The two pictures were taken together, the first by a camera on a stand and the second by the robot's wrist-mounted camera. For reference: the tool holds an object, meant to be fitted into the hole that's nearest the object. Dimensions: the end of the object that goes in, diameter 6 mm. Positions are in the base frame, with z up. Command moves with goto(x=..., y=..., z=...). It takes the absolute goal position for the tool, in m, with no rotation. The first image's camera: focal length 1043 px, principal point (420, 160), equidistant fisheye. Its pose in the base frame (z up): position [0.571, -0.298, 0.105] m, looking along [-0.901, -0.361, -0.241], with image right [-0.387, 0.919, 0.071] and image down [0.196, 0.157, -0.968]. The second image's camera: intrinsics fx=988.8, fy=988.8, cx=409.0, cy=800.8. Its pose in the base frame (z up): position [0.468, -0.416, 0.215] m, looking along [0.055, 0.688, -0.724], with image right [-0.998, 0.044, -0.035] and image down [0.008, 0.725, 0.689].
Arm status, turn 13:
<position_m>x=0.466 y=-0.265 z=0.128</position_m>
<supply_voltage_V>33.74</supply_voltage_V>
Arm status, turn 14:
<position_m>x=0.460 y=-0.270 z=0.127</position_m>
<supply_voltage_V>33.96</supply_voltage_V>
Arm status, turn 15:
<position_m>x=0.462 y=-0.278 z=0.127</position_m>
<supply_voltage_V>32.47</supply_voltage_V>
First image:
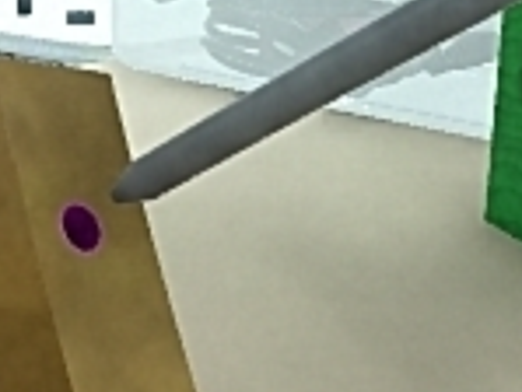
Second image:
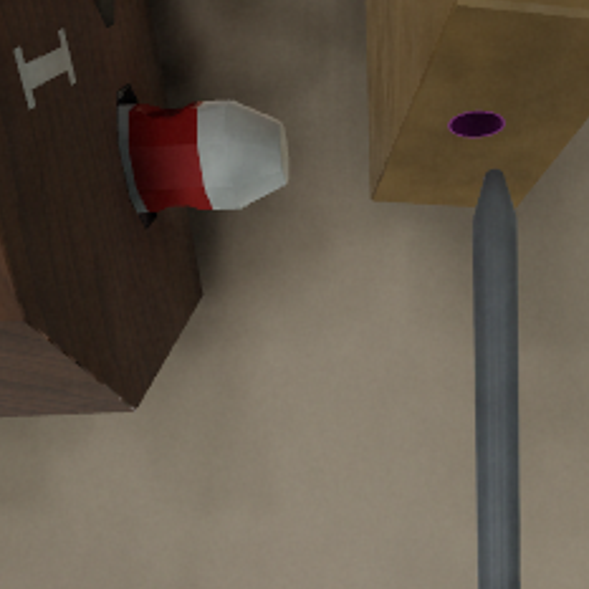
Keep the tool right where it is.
goto(x=0.462, y=-0.278, z=0.127)
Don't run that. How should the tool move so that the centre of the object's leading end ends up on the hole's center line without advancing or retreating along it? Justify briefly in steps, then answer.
Now at x=0.462 y=-0.278 z=0.127
Move by x=0.002 y=0.001 z=-0.001
x: 0.462 + 0.002 = 0.464
y: -0.278 + 0.001 = -0.277
z: 0.127 - 0.001 = 0.126
Answer: goto(x=0.464, y=-0.277, z=0.126)
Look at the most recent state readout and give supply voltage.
32.47 V
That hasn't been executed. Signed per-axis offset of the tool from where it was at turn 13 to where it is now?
x=-0.004 y=-0.013 z=-0.001
